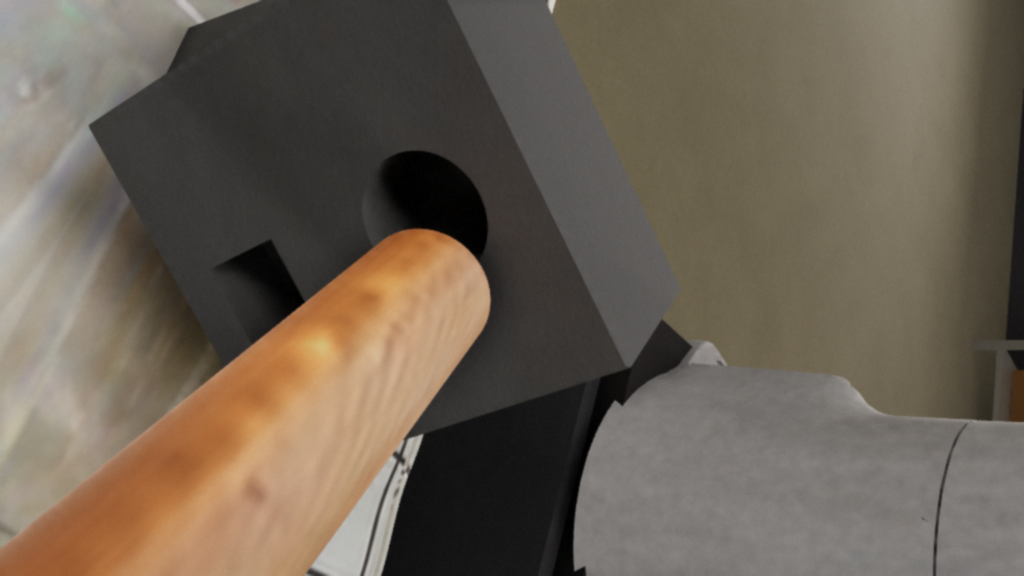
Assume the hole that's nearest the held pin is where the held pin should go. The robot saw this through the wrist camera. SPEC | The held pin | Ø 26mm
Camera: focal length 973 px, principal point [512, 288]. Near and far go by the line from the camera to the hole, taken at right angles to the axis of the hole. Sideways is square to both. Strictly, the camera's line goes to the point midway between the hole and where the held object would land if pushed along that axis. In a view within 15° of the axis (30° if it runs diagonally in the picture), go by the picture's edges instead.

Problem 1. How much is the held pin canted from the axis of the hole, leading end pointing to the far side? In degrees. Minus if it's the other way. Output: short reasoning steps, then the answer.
Leading end at [426, 292]
50 mm back along its center line: [318, 406]
If it were straight, that would be at [275, 410]
The difference has a component of 33.8 px to the near side
At about 5.0 px/mm, that's 33.8 / 5.0 = 6.8 mm
Its back end leans asin(6.8 / 50) = 8° that way, so its leading end points to the far side
=> 8
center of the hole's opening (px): [423, 219]
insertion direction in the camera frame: [0.37, -0.35, 0.86]
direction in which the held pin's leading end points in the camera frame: [0.24, -0.33, 0.91]
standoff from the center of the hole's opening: 6.6 mm
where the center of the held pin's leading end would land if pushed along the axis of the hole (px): [441, 280]
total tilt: 9°
